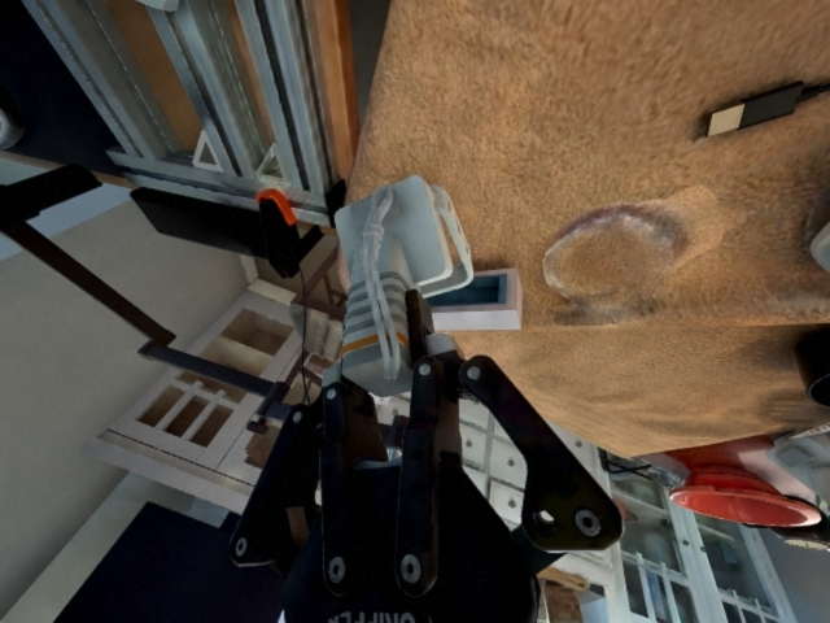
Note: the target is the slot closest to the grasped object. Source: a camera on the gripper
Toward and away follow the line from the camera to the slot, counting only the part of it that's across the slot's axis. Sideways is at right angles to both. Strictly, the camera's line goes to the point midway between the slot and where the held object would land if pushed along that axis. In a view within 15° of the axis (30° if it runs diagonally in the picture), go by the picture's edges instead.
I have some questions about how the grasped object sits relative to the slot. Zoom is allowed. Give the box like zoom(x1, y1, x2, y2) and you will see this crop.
zoom(300, 120, 560, 380)
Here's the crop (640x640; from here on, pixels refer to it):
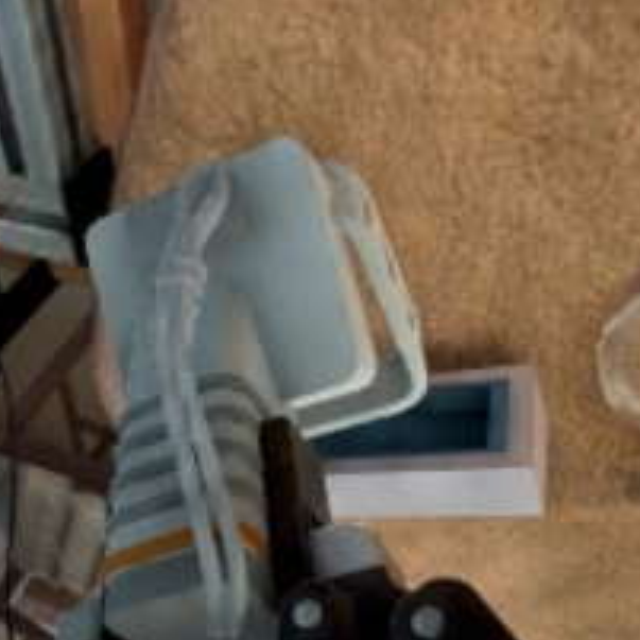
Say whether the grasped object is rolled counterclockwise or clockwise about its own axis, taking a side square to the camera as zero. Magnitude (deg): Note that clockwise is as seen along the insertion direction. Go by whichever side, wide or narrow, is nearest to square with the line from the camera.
21° clockwise
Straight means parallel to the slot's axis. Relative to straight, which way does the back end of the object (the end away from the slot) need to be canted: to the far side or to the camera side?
Camera side
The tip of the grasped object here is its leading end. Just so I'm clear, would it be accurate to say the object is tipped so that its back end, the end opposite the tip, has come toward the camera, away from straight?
No
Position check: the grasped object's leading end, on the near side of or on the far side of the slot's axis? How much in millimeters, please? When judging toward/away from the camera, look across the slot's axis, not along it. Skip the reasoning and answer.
0.7 mm to the near side
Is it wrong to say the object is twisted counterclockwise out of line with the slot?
No
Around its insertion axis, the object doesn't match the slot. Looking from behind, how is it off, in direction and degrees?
Counter-clockwise by 13°
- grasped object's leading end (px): [325, 406]
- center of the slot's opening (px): [383, 422]
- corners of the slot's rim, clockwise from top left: [295, 401], [491, 384], [487, 447], [284, 457]
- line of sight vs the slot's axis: 37°
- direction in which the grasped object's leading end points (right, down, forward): [0.42, 0.56, 0.71]
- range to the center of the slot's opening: 25.2 cm
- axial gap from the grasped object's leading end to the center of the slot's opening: 26.1 mm
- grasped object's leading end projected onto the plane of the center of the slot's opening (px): [350, 444]
